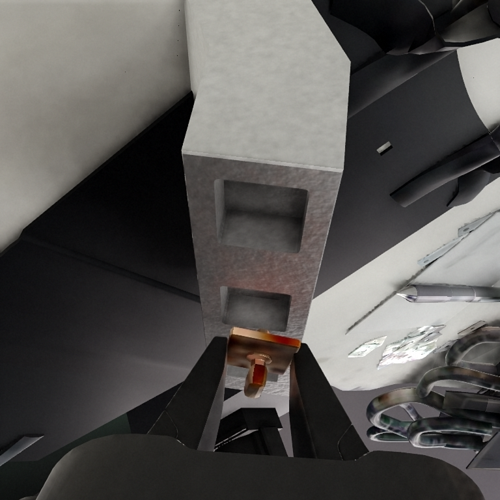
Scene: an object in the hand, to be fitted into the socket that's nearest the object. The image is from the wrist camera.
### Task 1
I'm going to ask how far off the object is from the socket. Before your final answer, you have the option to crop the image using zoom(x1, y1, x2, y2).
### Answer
zoom(180, 220, 370, 410)
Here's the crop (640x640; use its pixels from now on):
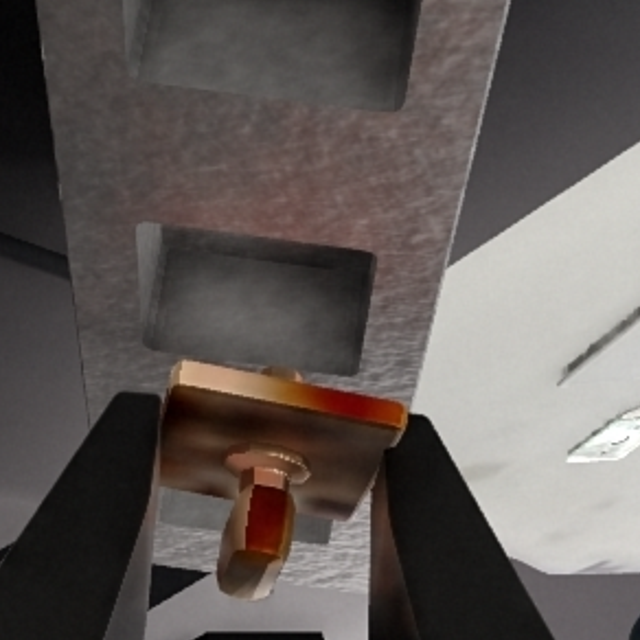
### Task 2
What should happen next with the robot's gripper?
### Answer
Roll the object 7 deg counterclockwise, as seen from its back end. Shift the object 3.4 mm left and 0.6 mm toward the camera. Then guide it straight in.
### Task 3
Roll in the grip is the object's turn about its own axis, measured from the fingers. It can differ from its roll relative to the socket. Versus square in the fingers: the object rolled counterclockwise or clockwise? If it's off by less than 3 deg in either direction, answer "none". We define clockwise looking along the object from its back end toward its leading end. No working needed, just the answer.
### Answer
clockwise
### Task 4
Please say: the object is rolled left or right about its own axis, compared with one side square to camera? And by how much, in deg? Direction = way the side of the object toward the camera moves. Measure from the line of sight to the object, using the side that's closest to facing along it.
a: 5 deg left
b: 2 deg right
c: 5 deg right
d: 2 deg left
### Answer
c
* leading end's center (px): (280, 375)
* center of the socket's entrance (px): (253, 304)
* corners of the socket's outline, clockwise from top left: (135, 220), (379, 252), (357, 378), (143, 349)
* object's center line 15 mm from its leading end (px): (256, 535)
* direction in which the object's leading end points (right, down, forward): [0.15, -0.84, 0.53]
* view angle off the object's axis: 66 deg
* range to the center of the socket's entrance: 17.4 cm
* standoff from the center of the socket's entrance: 6.3 mm
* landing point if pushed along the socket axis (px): (289, 312)
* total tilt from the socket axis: 1 deg
